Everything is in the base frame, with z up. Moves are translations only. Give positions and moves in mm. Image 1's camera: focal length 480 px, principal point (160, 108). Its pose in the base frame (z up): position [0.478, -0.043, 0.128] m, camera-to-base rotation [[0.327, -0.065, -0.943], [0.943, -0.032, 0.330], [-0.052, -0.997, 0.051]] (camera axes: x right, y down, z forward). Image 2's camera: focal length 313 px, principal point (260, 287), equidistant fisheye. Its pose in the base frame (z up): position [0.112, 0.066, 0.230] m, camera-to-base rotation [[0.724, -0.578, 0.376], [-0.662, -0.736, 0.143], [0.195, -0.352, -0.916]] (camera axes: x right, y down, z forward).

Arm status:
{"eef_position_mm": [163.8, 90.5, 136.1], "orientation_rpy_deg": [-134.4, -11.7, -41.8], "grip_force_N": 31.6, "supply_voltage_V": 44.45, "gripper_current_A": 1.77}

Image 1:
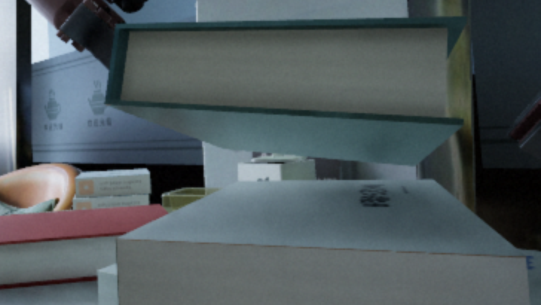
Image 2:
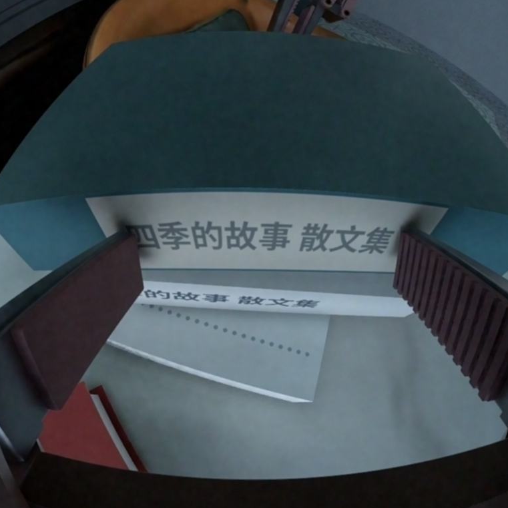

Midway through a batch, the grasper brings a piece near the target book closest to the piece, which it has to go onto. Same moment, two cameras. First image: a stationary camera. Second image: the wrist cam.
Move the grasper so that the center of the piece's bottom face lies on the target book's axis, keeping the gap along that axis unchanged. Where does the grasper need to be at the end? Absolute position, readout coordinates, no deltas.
[172.8, 98.1, 136.1]

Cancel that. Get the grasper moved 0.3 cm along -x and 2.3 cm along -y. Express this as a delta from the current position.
[-3.0, -23.0, 0.0]
